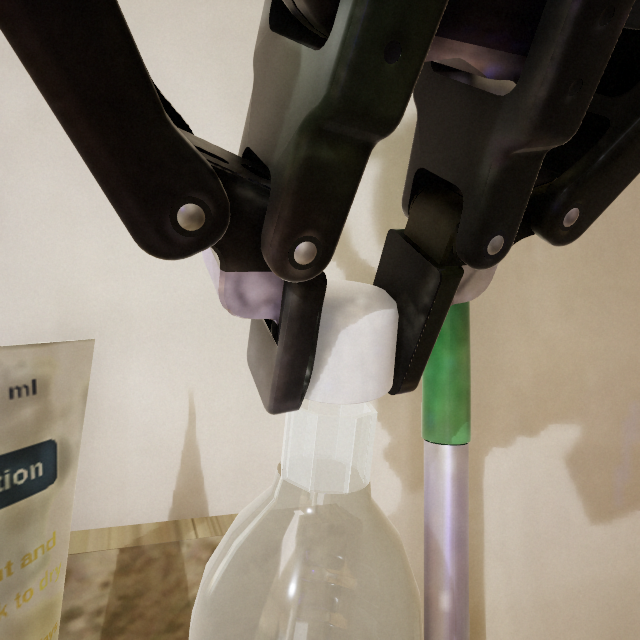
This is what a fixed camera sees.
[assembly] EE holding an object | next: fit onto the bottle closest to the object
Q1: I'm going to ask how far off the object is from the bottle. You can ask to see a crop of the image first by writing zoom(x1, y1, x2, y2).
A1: zoom(240, 270, 430, 460)
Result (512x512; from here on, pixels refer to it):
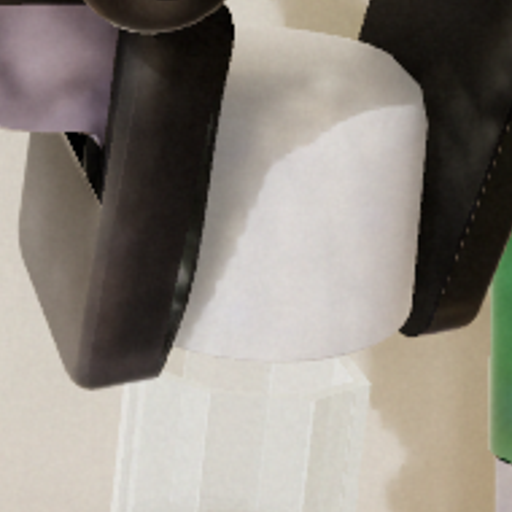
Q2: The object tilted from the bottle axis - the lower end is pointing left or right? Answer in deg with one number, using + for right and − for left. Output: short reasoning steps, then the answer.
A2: Lower end at (255, 290)
20 mm back along its center line: (269, 84)
If it were straight, that would be at (279, 77)
The difference has a component of 9.5 px left
At about 11.11 px/mm, that's 9.5 / 11.11 = 0.9 mm
Its upper end leans asin(0.9 / 20) = 3° that way, so its lower end points right
Answer: 3
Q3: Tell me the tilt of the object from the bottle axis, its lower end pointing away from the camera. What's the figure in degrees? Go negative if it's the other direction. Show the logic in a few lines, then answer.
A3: If it were straight, the object would be seen about 78° from end-on
It's seen about 65° from end-on
Its upper end leans 78 - 65 = 13° toward the camera, so its lower end points away from the camera
Answer: 13
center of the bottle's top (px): (246, 360)
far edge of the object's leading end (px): (261, 231)
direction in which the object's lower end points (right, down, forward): [-0.05, 0.95, 0.31]
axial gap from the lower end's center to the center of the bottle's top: 6.5 mm
